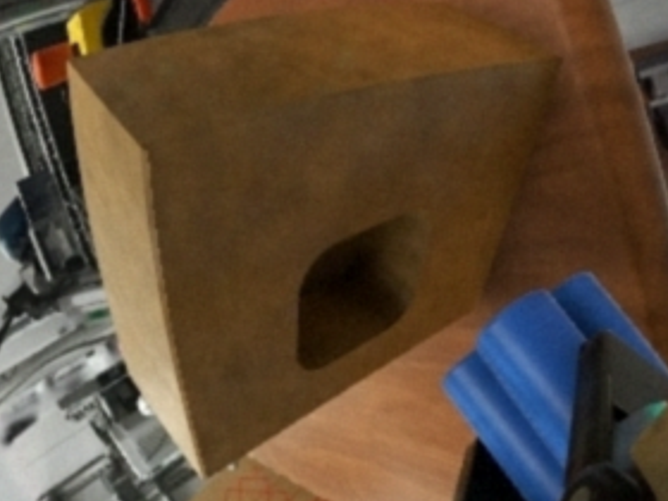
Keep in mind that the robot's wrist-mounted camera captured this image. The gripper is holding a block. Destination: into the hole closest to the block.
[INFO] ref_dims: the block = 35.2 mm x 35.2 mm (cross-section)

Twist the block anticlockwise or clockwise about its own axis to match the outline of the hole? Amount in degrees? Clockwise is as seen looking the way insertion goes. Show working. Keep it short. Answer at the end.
Across its leading end, its midline runs from (480, 369) to (558, 280)
Matched to the hole, that would run from (485, 366) to (553, 282)
So it's rolled about 5° clockwise
Answer: 5° anticlockwise
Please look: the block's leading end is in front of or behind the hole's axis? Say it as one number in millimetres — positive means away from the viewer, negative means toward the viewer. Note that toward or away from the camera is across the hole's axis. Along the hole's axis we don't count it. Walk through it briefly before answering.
Leading end at (516, 328), hole at (365, 292)
Gap along the axis ≈ 33.6 mm
Pushed straight in, it lands at (413, 247)
Its miss has a component of 8.1 px away from the viewer
Scale that way ≈ 2.04 px/mm
Offset = 8.1 / 2.04 = 4.0 mm
Answer: 4.0
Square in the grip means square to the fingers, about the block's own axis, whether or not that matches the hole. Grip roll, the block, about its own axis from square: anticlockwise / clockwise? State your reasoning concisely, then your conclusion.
Across its leading end, its midline runs from (480, 369) to (558, 280)
Square in the fingers, that would run from (472, 372) to (566, 277)
So it's rolled about 10° anticlockwise
Answer: anticlockwise
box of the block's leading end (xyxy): [428, 263, 602, 395]
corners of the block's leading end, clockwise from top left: (503, 301), (602, 263), (524, 346), (428, 395)
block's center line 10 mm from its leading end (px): (543, 363)
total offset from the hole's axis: 16.5 mm
